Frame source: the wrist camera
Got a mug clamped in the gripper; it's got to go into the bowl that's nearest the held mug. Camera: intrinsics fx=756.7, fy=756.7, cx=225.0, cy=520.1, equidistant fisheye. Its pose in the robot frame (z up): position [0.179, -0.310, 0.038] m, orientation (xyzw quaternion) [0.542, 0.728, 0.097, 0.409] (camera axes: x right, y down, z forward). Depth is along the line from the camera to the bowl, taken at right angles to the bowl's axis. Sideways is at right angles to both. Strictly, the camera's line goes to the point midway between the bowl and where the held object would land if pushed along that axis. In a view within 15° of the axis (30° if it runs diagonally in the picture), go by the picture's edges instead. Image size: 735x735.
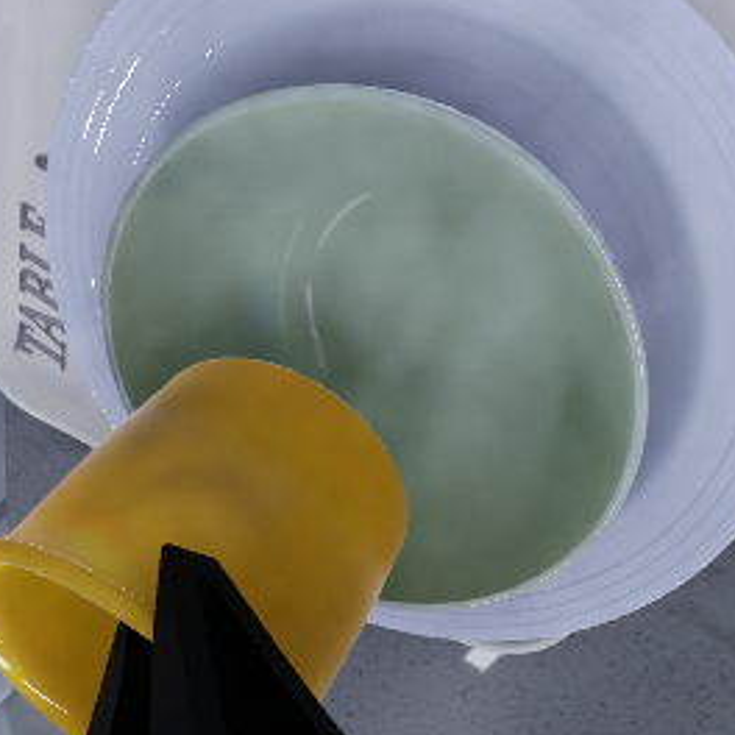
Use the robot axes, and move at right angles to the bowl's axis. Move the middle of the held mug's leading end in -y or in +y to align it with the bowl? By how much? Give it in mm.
8.0 mm +y
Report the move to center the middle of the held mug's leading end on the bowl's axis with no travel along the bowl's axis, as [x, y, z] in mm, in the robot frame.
[-22.9, 8.0, 0.0]
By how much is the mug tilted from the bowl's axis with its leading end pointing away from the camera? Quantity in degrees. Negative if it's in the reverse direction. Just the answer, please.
-6
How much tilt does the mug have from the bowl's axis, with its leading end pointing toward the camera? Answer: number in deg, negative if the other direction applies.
6
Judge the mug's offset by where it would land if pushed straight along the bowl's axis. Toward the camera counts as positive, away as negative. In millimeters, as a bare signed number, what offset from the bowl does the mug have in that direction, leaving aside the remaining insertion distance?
-24.2
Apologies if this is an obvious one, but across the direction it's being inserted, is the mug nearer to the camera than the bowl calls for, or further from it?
further
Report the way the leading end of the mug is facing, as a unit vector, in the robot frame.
[-0.10, 0.02, -0.99]
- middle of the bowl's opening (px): [343, 387]
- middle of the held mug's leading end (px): [277, 475]
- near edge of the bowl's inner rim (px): [521, 167]
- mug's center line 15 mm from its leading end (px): [247, 516]
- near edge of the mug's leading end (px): [344, 396]
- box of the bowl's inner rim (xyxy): [108, 98, 633, 604]
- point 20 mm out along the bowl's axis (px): [307, 430]
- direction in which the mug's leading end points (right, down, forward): [0.51, -0.65, 0.57]
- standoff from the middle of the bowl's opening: 11.6 mm
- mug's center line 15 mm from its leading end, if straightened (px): [248, 511]
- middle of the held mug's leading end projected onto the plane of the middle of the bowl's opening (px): [298, 450]
